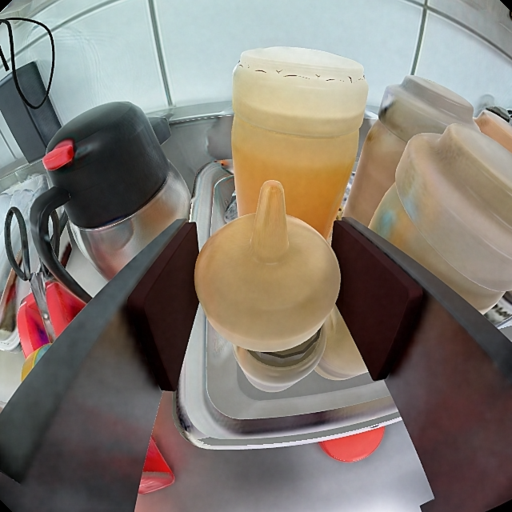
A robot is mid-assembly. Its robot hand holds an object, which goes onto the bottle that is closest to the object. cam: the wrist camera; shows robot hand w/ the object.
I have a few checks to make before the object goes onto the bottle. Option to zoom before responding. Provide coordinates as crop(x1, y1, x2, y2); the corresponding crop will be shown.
crop(150, 70, 460, 380)
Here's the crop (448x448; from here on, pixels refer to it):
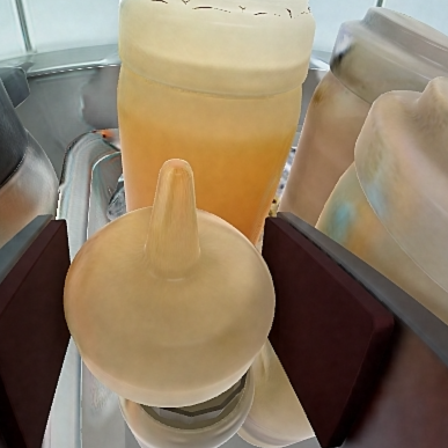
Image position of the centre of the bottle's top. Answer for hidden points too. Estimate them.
(191, 358)
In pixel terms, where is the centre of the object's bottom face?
(168, 316)
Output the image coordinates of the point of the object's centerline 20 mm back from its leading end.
(171, 261)
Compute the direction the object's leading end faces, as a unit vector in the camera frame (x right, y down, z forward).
[0.01, 0.60, 0.80]
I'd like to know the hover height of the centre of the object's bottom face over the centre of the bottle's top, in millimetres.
32.2
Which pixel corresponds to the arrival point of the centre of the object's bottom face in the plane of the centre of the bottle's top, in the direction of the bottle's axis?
(167, 364)
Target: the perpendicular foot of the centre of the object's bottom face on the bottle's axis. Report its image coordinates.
(201, 309)
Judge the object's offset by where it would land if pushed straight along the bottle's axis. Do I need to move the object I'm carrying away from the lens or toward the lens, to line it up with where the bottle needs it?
I need to move it away from the lens.
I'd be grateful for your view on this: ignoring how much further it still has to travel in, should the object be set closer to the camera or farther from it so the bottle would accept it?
farther
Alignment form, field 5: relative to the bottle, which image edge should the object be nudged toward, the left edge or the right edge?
Right edge
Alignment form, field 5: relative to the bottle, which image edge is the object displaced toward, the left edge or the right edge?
Left edge
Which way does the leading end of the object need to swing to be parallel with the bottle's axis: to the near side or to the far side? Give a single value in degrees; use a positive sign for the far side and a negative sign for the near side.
+2.5
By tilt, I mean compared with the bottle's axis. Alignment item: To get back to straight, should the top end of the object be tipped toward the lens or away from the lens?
The top end should be tipped 2.5° toward the lens.
